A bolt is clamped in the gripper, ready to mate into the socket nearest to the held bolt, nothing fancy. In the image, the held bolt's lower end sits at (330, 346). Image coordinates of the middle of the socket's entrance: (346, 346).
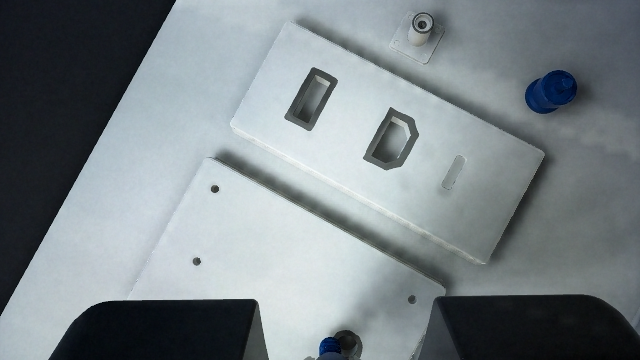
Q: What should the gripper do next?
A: Tilt the bolt's rear end 4 deg left and 4 deg towards the camera, pivoting on its leading end. Shift the bolt 6.2 mm right and 0.6 mm away from the camera. Then push it straight in.
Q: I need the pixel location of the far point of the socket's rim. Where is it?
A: (345, 358)
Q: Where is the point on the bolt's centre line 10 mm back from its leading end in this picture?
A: (330, 357)
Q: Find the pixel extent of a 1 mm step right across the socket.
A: 2.6
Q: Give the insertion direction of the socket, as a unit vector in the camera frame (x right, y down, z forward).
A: [0.07, 0.05, 1.00]
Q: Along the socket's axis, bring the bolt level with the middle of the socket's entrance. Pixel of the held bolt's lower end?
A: (330, 343)
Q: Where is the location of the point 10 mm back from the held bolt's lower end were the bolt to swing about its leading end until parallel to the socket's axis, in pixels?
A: (328, 355)
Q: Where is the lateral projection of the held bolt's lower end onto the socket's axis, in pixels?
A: (346, 350)
